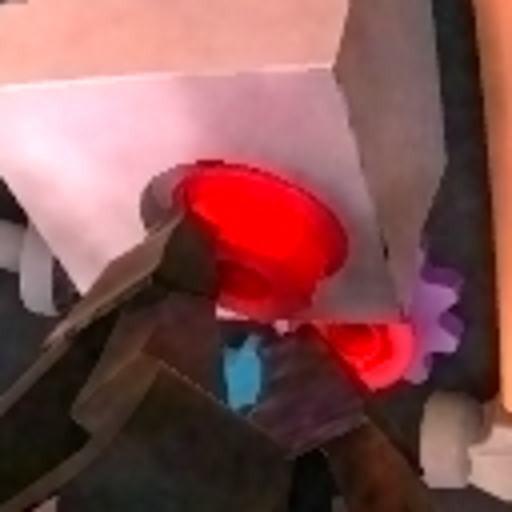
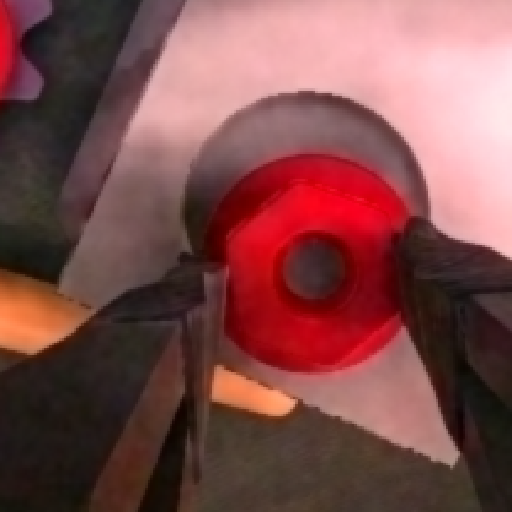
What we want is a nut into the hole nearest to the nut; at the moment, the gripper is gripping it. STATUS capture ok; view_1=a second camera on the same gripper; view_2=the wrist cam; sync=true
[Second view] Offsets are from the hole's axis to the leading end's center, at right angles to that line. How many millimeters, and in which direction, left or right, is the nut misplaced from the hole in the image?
1.0 mm, right

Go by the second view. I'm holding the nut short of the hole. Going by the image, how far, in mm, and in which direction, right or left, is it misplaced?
1.0 mm, right

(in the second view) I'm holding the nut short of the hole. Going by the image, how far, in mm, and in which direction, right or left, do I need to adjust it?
1.0 mm, left

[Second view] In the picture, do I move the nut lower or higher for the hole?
Move it higher in the picture.

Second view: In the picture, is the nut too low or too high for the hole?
It's too low in the picture.

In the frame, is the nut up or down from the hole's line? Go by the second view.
It's down from the line in the frame.

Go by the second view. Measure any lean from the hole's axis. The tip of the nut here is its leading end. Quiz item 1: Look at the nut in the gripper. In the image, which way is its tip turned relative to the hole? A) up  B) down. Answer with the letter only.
B
